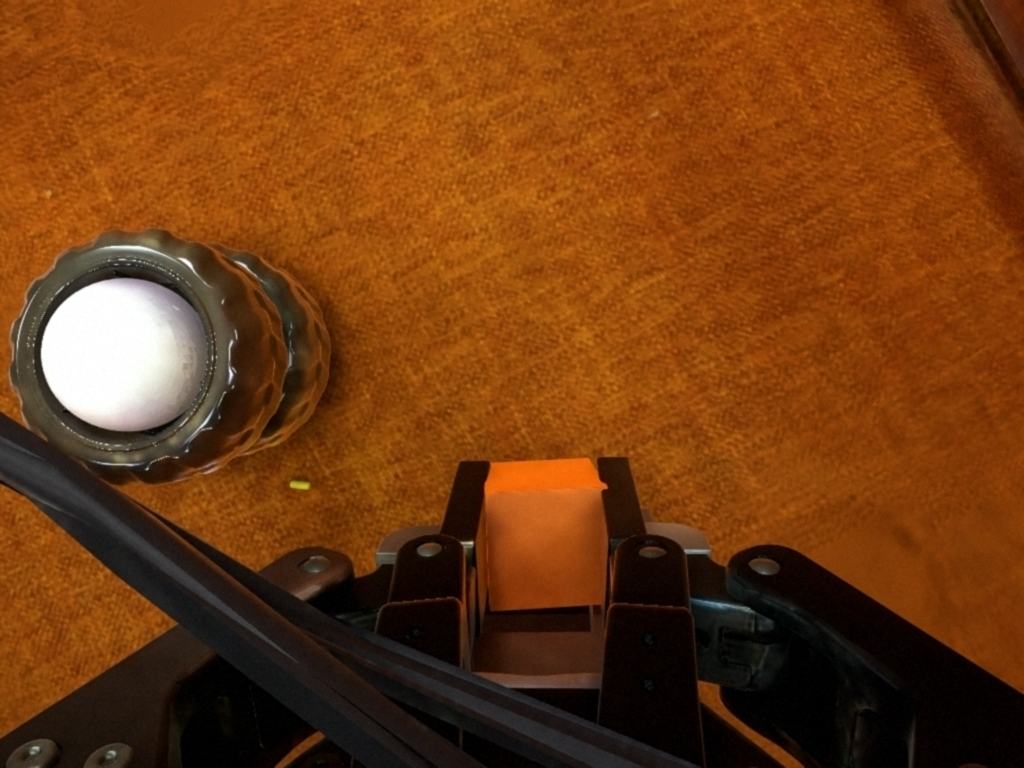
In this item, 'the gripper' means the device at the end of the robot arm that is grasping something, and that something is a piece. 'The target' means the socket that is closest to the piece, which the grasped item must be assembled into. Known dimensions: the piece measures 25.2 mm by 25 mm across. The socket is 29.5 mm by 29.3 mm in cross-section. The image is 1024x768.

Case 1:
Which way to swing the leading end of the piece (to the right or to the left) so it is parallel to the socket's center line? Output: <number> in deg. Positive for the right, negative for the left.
1
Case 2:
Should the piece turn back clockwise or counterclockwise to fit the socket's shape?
clockwise
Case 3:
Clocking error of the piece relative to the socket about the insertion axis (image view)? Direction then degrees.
CCW 7 deg
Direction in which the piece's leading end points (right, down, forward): [0.04, 0.99, 0.14]
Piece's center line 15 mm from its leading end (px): [542, 519]
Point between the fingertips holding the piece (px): [548, 499]
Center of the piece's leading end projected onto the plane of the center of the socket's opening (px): [544, 593]
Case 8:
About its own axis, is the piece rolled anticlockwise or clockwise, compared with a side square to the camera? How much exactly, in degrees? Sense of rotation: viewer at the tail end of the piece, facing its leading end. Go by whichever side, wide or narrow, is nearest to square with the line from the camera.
Anticlockwise, 5°
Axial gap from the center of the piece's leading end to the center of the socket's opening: 2.1 mm
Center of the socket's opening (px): [525, 593]
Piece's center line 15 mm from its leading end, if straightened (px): [542, 523]
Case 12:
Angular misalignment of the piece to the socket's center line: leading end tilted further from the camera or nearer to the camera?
Nearer
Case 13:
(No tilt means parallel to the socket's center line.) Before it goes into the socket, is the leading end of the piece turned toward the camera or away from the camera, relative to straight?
toward
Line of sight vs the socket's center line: 58°
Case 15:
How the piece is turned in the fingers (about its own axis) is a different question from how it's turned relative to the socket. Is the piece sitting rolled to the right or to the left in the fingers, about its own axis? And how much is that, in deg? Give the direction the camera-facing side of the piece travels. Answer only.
Right, 7°
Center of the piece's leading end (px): [544, 584]
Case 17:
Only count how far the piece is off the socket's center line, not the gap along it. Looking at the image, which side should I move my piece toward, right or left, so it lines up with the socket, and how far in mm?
Left, 4.3 mm
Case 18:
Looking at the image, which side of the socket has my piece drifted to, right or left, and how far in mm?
Right, 4.3 mm
